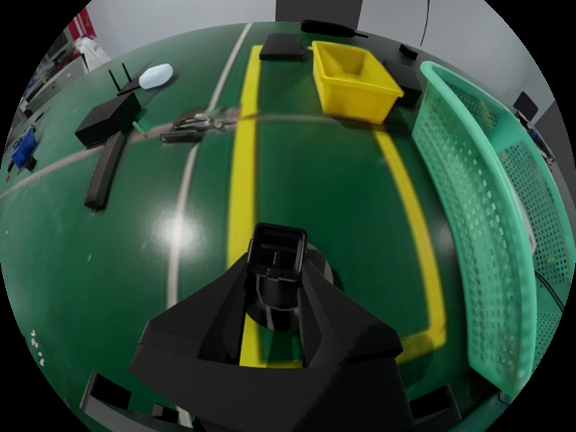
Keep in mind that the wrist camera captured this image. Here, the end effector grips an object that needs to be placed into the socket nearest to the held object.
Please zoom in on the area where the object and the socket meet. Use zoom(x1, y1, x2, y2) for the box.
zoom(220, 150, 390, 320)
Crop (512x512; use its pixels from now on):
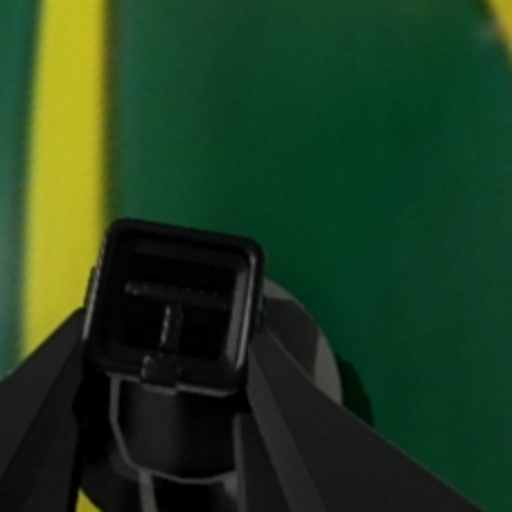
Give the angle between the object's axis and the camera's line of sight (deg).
11°
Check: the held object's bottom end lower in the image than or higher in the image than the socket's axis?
Higher
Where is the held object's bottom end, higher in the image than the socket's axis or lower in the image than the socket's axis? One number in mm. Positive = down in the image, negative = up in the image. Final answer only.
-15.5
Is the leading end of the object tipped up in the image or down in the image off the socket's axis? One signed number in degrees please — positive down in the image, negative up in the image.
0
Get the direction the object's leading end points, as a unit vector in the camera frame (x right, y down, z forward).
[-0.03, 0.40, 0.92]
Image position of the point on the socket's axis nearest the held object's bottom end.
[197, 400]
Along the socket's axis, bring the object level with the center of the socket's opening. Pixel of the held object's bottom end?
[175, 327]
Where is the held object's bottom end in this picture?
[175, 327]
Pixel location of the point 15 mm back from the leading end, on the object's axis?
[174, 311]
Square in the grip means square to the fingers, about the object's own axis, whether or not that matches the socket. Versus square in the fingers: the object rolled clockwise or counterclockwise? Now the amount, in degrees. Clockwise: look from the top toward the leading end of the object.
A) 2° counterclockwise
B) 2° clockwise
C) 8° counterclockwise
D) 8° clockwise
D
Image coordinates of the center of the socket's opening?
[197, 400]
